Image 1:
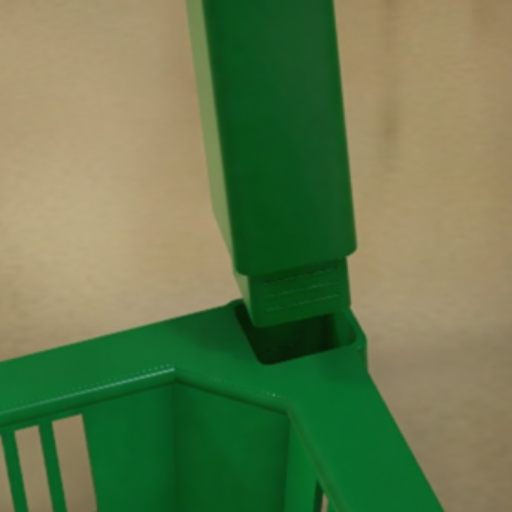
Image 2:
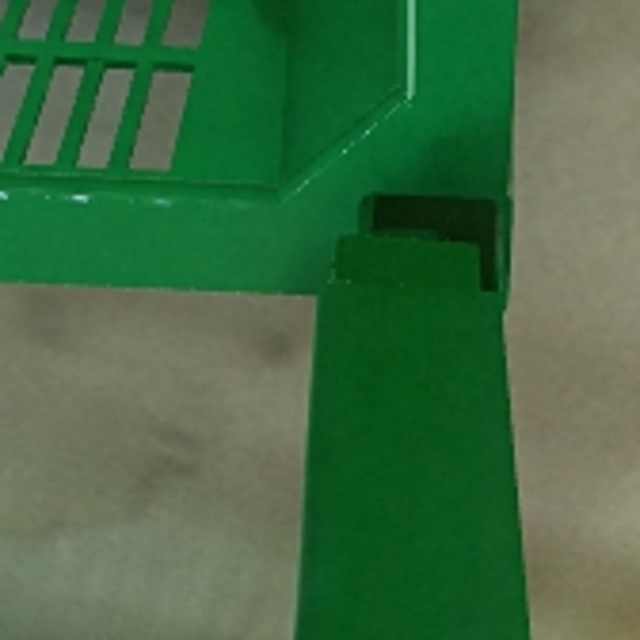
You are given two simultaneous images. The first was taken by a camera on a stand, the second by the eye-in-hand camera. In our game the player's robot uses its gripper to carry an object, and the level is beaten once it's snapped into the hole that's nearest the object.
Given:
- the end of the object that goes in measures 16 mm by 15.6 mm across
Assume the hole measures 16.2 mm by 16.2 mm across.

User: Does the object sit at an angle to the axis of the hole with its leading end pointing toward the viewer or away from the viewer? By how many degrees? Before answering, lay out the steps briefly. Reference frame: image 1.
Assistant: If it were straight, the object would be seen about 51° from end-on
It's seen about 54° from end-on
Its rear end leans 54 - 51 = 3° away from the viewer, so its leading end points toward the viewer
Answer: 3° toward
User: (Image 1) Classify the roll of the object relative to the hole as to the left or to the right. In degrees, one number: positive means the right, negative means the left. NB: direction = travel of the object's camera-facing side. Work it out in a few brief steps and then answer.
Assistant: Across its leading end, its midline runs from (243, 302) to (341, 281)
Matched to the hole, that would run from (244, 304) to (340, 279)
So it's rolled about 5° to the left
Answer: -5
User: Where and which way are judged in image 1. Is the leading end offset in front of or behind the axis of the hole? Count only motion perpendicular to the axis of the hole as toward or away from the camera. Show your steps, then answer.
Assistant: Image 1: leading end at (292, 291), hole at (294, 323)
Image 2: leading end at (401, 295), hole at (430, 255)
Let g be the gap along the axis, d the offset away from image 1's camera, and s the offset to the right in image 1
s ≈ 0.1 mm
In image 1 it looks 5.0 mm out along the axis: 0.77 g + 0.64 d = 5.0
In image 2 it looks -2.8 mm across the axis (right is positive): 0.98 d - 0.21 s = -2.8
Solving: g = 8.9 mm, d = -2.8 mm
Answer: in front
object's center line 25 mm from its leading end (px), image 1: (277, 157)
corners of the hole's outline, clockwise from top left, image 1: (230, 305), (326, 281), (359, 341), (261, 366)
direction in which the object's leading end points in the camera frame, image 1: [0.13, 0.80, 0.59]
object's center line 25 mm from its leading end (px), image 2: (402, 444)
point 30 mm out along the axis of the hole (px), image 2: (415, 427)
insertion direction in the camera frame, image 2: [0.00, -0.65, 0.76]
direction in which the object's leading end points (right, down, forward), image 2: [-0.07, -0.64, 0.76]
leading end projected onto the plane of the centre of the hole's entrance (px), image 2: (406, 249)
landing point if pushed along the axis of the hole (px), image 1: (296, 335)
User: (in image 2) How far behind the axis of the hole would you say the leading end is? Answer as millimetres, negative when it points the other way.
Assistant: -0.5
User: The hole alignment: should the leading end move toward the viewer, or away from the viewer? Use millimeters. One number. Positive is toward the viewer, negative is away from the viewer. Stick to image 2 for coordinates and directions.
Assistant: -0.5
